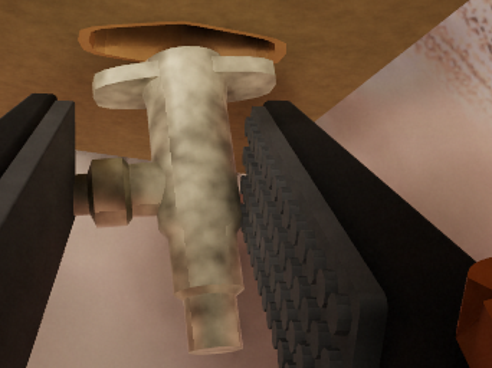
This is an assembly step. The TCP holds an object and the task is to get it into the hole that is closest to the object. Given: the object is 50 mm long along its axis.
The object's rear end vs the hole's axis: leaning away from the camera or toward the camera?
Toward
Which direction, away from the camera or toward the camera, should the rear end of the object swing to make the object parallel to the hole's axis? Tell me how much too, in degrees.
Away, 4.7°
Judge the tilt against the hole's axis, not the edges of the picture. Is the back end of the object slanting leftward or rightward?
It slants rightward.
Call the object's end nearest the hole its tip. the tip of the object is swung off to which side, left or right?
left
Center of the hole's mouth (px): (181, 46)
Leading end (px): (182, 69)
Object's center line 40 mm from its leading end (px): (208, 289)
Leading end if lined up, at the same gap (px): (179, 68)
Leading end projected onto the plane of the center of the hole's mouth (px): (183, 48)
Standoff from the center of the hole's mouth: 4.2 mm
